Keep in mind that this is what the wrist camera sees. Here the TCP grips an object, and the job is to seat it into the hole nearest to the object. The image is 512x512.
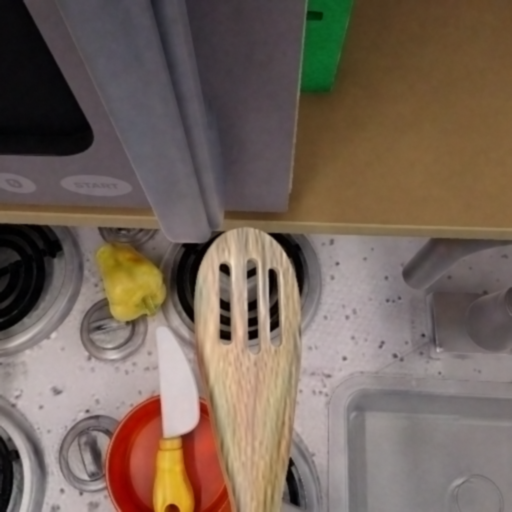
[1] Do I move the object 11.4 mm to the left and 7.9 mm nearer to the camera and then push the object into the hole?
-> No. That move goes the wrong way. Swing the object's tail end 3.9° nearer to the camera, pivoting on its leading end. Shift the object 11.4 mm to the right and 7.9 mm nearer to the camera. Then guide it straight in.
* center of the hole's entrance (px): x=274, y=15
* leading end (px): x=247, y=227
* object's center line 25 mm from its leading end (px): x=248, y=308
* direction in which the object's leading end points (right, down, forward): [-0.03, -0.96, 0.29]
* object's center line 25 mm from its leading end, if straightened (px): x=248, y=307
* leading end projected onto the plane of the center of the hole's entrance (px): x=242, y=34
